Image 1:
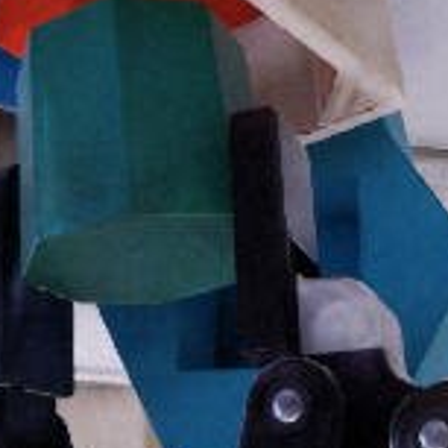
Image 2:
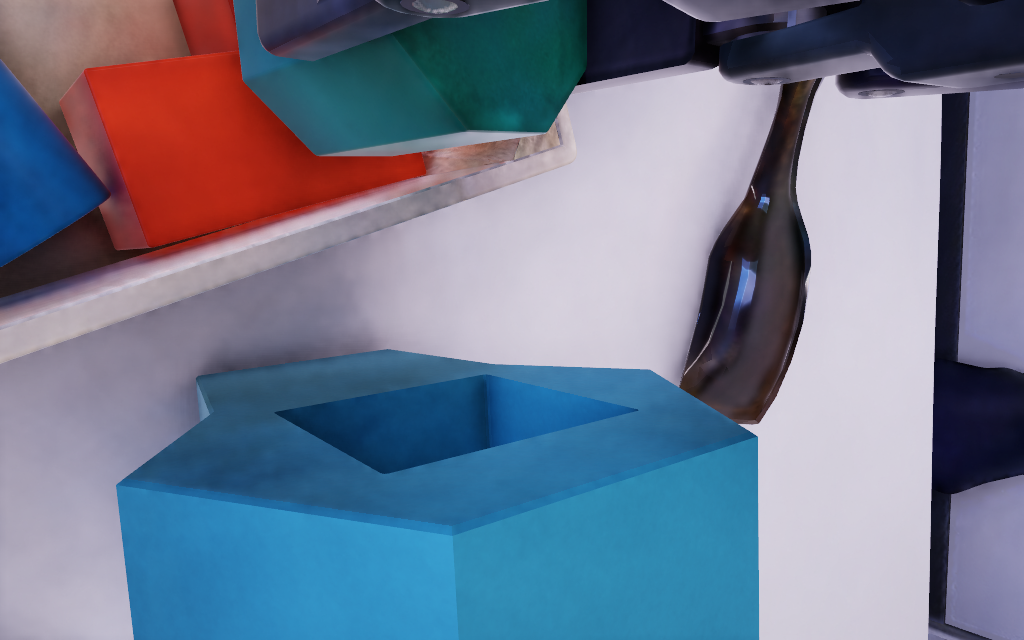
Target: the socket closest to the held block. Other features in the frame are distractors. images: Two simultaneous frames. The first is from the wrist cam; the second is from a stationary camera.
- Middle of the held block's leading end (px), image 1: (190, 195)
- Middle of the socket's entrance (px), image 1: (267, 274)
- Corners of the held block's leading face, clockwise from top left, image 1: (137, 123), (222, 91), (253, 279), (157, 306)
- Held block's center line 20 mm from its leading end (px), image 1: (137, 156)
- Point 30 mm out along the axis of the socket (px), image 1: (217, 231)
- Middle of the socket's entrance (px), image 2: (448, 411)
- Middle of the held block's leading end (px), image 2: (423, 145)
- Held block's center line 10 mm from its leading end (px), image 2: (417, 80)
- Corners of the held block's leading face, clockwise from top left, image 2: (306, 156), (458, 130), (555, 133), (398, 156)
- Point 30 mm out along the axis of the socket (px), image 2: (437, 225)
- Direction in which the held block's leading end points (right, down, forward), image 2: [0.06, 0.98, 0.17]
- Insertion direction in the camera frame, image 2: [0.05, 0.99, 0.11]
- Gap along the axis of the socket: 42.6 mm
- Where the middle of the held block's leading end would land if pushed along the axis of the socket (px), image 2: (439, 408)
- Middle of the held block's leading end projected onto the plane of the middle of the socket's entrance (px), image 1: (267, 263)
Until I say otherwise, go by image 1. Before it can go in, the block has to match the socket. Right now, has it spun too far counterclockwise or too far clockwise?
counterclockwise
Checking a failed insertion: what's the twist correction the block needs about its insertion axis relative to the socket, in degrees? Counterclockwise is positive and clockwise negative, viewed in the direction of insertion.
-10°
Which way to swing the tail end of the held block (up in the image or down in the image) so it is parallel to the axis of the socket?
Up
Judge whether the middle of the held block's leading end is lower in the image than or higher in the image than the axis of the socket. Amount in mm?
2.6 mm higher
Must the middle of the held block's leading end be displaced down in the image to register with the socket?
Yes
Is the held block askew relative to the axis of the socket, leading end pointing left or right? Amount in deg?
2 degrees right
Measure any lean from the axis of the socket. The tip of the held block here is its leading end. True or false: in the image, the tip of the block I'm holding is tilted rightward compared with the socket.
True
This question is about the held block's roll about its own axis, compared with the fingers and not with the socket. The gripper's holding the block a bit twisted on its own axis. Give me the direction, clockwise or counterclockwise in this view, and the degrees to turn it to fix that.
Clockwise, 6°
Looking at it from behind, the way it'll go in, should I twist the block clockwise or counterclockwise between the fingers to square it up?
clockwise
